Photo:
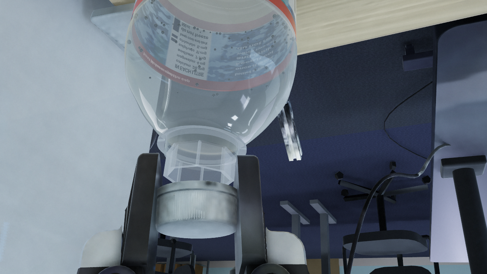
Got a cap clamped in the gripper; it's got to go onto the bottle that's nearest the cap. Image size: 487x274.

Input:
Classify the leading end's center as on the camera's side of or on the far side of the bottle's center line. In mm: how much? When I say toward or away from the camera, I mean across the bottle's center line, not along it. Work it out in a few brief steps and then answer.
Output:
Leading end at [198, 194], bottle at [198, 178]
Gap along the axis ≈ 3.8 mm
Pushed straight on, it lands at [199, 183]
Its miss has a component of 5.5 px away from the camera
Scale that way ≈ 1.01 px/mm
Offset = 5.5 / 1.01 = 5.4 mm
So: Far side, 5.4 mm
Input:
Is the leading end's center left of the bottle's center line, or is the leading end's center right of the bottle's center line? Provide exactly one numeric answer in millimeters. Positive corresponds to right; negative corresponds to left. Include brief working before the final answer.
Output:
Leading end at [198, 194], bottle at [198, 178]
Gap along the axis ≈ 3.8 mm
Pushed straight on, it lands at [199, 183]
Its miss has a component of 1.1 px right
Scale that way ≈ 2.98 px/mm
Offset = 1.1 / 2.98 = 0.4 mm
So: 0.4
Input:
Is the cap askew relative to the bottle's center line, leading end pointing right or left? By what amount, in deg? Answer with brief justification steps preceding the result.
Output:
Leading end at [198, 194]
10 mm back along its center line: [197, 223]
If it were straight, that would be at [194, 223]
The difference has a component of 2.3 px right
At about 3.06 px/mm, that's 2.3 / 3.06 = 0.8 mm
Its rear end leans asin(0.8 / 10) = 5° that way, so its leading end points left
So: Left, 5 deg
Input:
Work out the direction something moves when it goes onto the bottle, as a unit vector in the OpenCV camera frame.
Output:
[0.06, -0.89, 0.45]
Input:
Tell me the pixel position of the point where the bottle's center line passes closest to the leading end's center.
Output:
[197, 189]
